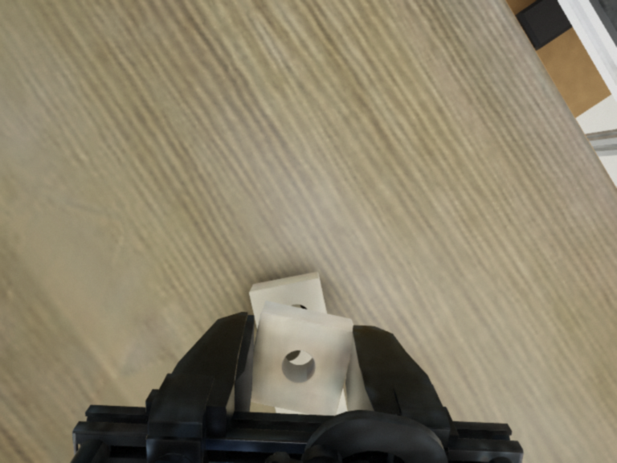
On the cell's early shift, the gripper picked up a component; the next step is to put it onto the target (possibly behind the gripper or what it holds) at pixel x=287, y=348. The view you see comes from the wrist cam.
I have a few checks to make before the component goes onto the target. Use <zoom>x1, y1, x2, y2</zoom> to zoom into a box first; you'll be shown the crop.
<zoom>210, 270, 370, 430</zoom>
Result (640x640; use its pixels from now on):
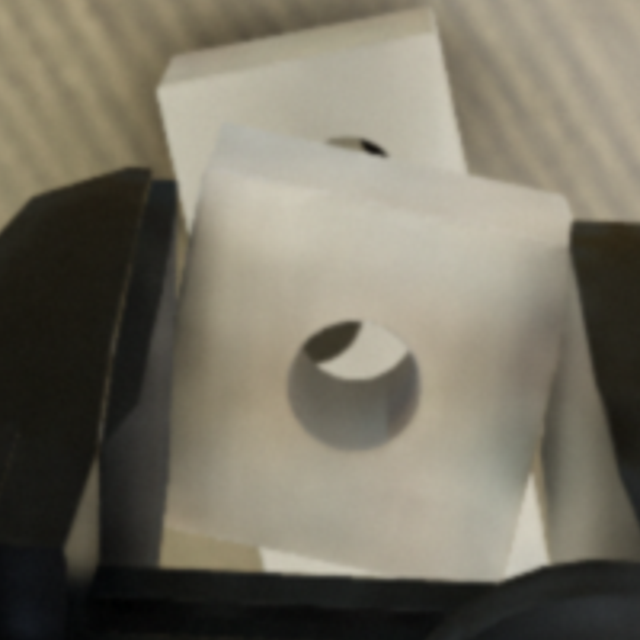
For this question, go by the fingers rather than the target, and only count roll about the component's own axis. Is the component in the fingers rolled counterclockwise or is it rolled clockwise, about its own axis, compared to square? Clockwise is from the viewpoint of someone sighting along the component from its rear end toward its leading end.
Clockwise
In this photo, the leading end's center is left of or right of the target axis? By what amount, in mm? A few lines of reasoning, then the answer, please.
Leading end at (357, 320), target at (309, 315)
Gap along the axis ≈ 1.3 mm
Pushed straight on, it lands at (357, 315)
Its miss has a component of 47.8 px right
Scale that way ≈ 11.62 px/mm
Offset = 47.8 / 11.62 = 4.1 mm
=> Right, 4.1 mm
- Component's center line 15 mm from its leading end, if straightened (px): (355, 389)
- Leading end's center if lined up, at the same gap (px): (309, 320)
